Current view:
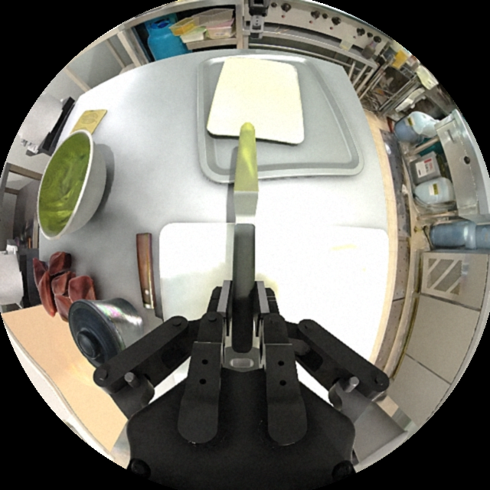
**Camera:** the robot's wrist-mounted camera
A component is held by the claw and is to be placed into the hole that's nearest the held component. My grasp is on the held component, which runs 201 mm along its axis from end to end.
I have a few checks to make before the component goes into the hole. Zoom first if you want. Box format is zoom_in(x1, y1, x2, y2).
zoom_in(170, 280, 300, 410)
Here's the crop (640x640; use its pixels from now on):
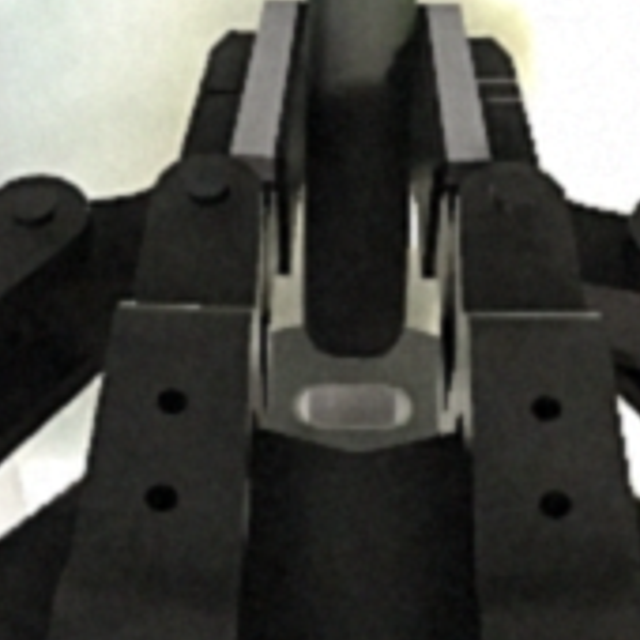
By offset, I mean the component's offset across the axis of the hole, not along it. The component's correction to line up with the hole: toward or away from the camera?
Away
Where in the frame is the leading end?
[353, 348]
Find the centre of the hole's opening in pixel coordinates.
[351, 405]
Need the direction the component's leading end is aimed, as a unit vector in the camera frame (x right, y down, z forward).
[-0.02, 1.00, 0.01]
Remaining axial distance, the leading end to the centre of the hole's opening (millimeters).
16 mm
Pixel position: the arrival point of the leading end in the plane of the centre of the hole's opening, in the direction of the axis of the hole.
[352, 419]
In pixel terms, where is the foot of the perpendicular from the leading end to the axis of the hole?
[353, 335]
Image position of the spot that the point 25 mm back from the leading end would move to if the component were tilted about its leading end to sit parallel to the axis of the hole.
[356, 222]
